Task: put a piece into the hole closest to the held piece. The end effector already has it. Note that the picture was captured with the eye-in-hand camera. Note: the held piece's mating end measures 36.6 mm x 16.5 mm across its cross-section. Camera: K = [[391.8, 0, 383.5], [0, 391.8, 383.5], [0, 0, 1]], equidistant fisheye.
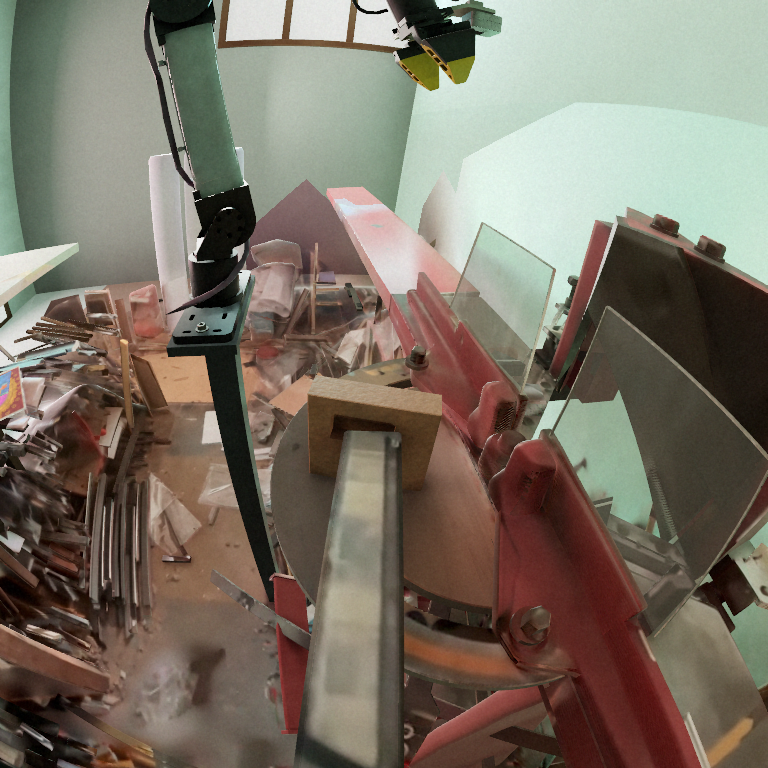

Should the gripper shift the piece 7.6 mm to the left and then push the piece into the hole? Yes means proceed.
No. Swing the piece's rear end 8° to the left and 5° further from the camera, pivoting on its leading end. Roll it 2° clockwise, as seen from its rear end. Then make that move, and slide it straight in.
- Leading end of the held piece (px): (371,441)
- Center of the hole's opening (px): (361,431)
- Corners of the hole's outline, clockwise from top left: (330,413), (396,424), (391,448), (329,438)
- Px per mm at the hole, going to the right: 1.6
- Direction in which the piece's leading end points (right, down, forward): [-0.04, -0.52, 0.85]
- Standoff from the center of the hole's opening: 5.4 mm
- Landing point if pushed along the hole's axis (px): (373,435)
